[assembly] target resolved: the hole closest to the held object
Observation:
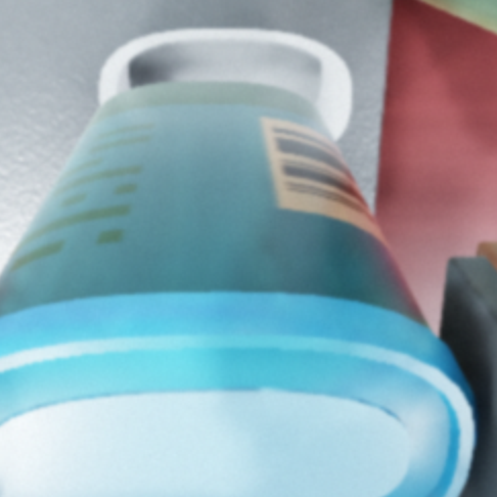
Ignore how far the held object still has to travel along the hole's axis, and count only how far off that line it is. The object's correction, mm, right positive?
3 mm

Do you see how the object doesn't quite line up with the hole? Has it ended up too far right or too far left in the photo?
It's ended up too far left.

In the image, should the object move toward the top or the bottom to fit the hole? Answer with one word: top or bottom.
top

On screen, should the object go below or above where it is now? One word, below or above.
above
